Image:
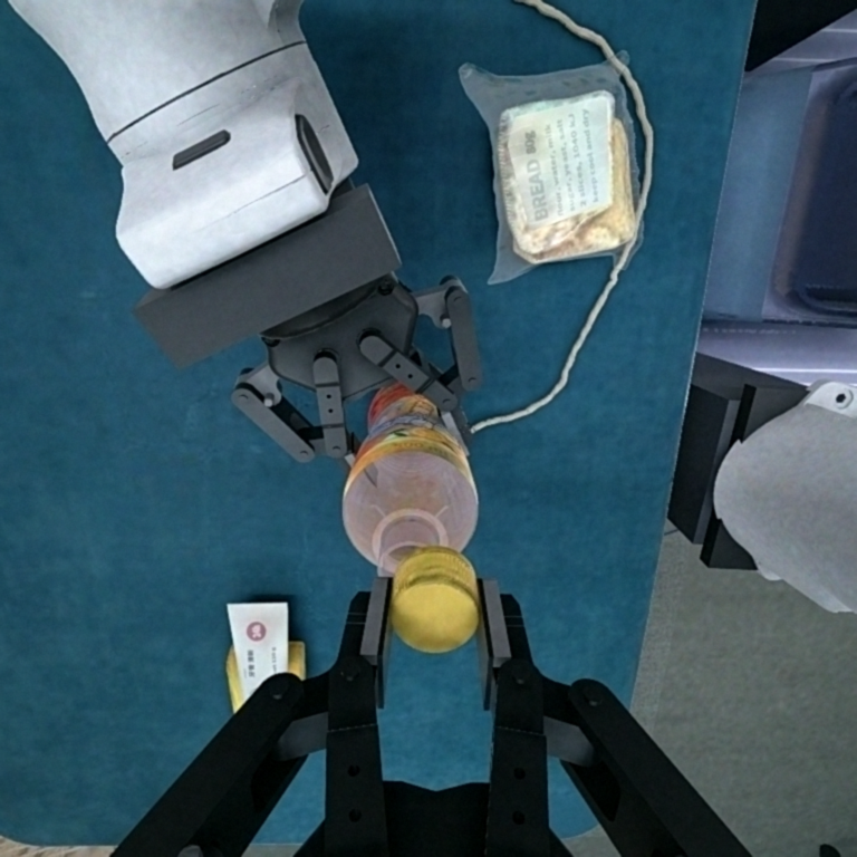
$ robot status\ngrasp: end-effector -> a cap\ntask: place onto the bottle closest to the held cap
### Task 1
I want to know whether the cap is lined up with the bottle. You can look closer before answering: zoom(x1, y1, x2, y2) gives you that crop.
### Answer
zoom(360, 490, 560, 690)
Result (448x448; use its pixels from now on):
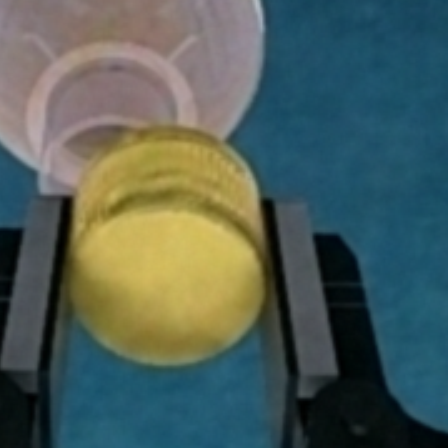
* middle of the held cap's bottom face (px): [166, 207]
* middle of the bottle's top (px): [110, 179]
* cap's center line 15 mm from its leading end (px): [167, 264]
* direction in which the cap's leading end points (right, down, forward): [0.00, -0.29, 0.96]
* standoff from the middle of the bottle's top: 0.0111 m
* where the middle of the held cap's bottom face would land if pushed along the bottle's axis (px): [164, 169]

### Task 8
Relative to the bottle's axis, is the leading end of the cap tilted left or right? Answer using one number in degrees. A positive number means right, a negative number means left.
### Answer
1

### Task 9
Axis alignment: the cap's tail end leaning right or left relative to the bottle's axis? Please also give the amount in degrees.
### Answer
1° left

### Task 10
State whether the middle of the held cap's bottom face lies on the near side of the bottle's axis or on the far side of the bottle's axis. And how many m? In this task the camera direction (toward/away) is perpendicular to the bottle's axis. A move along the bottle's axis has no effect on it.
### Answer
0.0019 m to the near side

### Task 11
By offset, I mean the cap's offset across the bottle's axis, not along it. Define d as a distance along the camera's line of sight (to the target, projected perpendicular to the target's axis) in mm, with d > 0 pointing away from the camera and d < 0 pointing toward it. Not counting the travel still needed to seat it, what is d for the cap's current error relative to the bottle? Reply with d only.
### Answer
-1.9
